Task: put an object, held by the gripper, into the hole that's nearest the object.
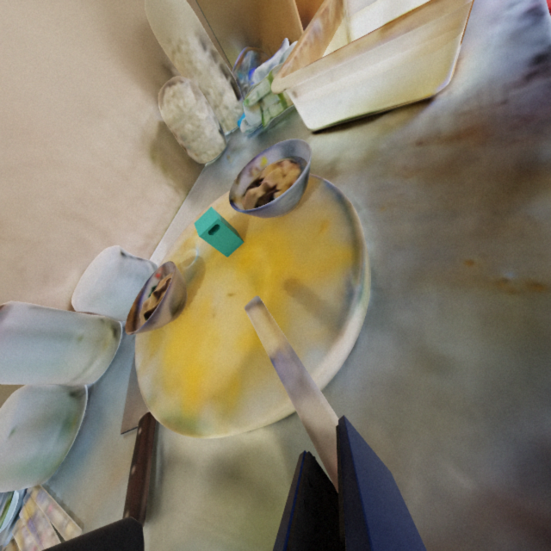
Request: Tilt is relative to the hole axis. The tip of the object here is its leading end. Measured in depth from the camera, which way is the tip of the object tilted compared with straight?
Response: Away from the camera
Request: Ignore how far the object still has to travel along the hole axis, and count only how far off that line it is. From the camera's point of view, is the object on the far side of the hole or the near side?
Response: The near side
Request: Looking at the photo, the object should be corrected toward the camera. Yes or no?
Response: No
